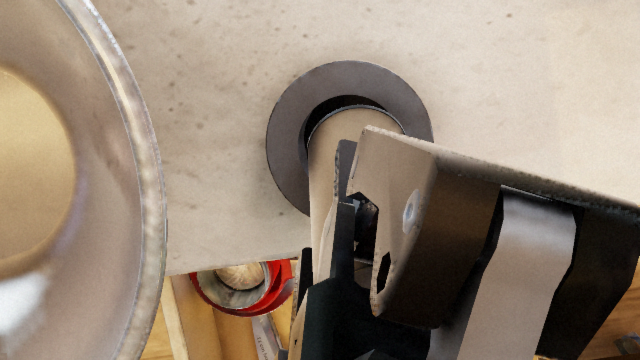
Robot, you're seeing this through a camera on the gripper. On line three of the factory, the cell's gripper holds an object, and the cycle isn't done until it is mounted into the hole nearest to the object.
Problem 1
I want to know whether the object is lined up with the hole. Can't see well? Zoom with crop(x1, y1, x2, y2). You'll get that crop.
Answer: crop(280, 30, 520, 270)
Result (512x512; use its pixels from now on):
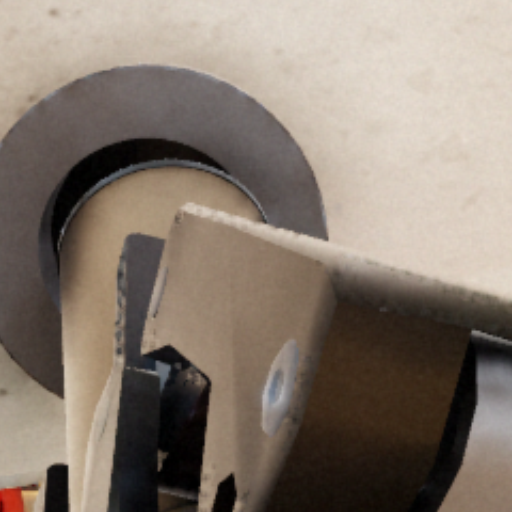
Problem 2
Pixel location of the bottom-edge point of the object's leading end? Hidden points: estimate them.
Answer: x=159, y=347
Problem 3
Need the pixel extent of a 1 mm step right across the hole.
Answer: 6.3
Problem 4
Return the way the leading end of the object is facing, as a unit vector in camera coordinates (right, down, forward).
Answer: [-0.04, -0.52, 0.85]
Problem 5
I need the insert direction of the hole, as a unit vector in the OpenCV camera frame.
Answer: [0.08, -0.18, 0.98]
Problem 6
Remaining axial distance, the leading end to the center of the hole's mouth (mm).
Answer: Unclear when looking along the axis: about 0 to 11 mm. A side view would settle it.
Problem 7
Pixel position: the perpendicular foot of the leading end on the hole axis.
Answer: x=145, y=253
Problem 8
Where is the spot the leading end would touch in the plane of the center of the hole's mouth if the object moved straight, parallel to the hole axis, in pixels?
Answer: x=165, y=249
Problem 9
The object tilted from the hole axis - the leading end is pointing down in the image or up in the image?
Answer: Up
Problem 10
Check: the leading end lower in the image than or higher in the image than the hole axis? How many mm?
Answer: Lower, 0.3 mm
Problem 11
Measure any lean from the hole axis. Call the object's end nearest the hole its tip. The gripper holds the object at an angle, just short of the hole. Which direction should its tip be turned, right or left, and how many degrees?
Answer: Right, 6.5 degrees
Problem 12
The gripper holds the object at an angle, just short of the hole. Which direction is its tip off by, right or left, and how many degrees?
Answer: Left, 6.5 degrees
